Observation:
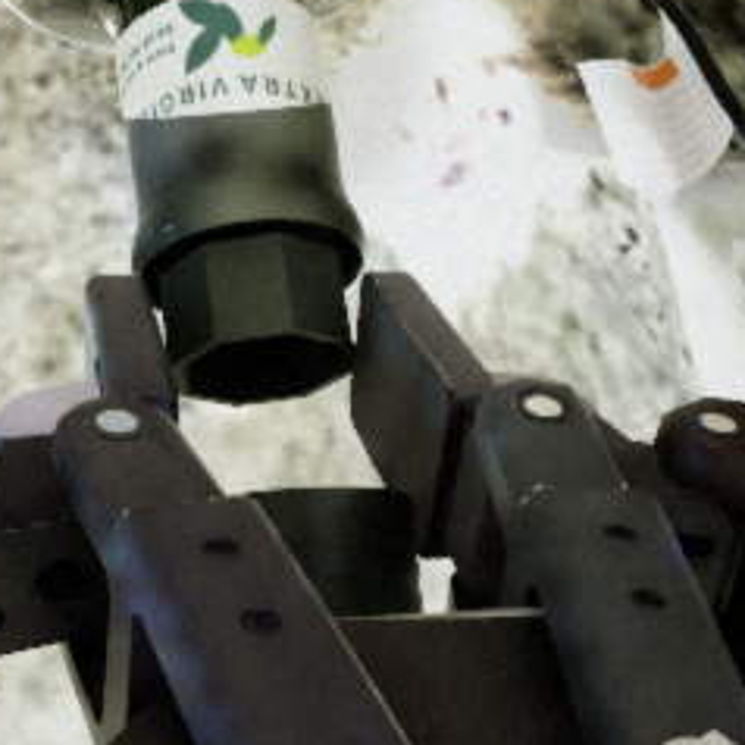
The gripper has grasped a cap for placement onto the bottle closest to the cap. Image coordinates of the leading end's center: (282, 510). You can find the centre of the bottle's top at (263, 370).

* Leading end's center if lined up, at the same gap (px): (282, 538)
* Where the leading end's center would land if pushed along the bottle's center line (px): (261, 333)

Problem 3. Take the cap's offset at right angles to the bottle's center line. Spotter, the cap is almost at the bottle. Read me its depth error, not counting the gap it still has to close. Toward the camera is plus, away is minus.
+11.9 mm

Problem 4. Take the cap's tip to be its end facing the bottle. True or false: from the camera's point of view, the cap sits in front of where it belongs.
True

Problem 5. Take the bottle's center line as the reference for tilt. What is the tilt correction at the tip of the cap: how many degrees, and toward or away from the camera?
8° away from the camera

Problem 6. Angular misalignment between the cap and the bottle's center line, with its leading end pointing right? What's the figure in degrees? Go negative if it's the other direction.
2
